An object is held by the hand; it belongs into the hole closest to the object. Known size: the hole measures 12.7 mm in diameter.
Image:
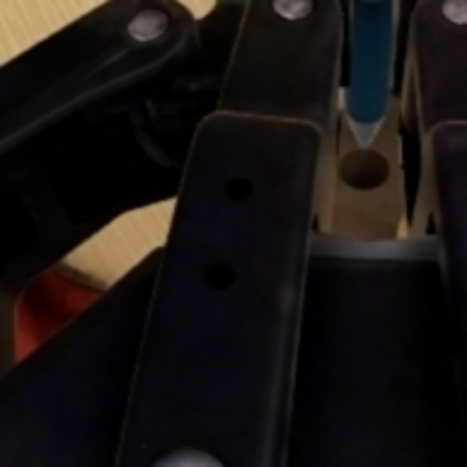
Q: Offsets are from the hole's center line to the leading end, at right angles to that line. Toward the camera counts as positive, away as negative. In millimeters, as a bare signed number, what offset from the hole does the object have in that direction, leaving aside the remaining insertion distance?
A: -6.8

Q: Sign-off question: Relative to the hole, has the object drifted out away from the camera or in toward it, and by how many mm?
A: Out away from the camera, 6.8 mm

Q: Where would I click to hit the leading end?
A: (364, 145)

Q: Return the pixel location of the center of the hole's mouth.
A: (363, 169)

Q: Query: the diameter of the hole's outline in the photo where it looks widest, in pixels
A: 51

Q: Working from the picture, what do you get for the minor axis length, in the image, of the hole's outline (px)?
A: 41

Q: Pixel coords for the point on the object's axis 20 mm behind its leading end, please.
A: (366, 93)

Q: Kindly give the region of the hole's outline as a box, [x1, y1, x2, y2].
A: [338, 149, 389, 190]

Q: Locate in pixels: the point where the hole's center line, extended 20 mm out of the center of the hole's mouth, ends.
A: (367, 118)

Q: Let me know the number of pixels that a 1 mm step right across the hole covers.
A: 4.1

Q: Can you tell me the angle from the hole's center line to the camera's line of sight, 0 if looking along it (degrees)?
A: 35

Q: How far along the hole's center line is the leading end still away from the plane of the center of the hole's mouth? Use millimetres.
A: 1.0 mm

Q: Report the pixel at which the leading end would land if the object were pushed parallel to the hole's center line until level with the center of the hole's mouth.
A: (364, 147)

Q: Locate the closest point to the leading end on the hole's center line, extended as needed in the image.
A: (364, 167)
